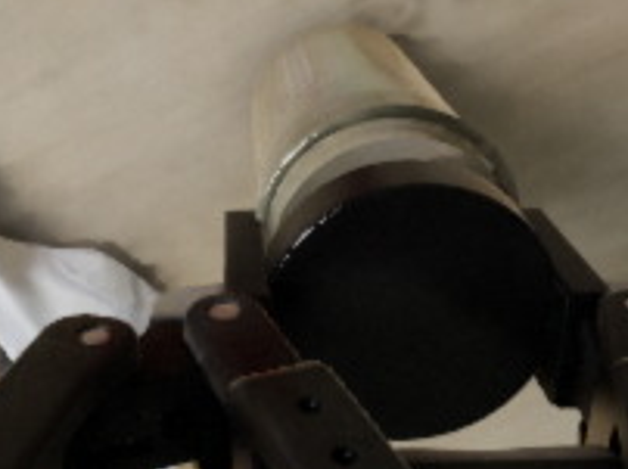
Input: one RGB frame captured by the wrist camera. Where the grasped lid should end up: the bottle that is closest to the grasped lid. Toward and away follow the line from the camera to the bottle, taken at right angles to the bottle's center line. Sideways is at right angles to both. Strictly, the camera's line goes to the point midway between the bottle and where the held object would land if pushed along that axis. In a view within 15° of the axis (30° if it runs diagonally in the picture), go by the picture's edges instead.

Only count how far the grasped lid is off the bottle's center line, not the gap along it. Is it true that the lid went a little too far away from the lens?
Yes

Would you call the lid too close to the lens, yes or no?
No

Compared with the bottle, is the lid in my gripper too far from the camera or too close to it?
It's too far from the camera.

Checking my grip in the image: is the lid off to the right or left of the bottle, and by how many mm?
Left, 1.8 mm

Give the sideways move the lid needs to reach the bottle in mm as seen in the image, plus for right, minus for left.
+1.8 mm
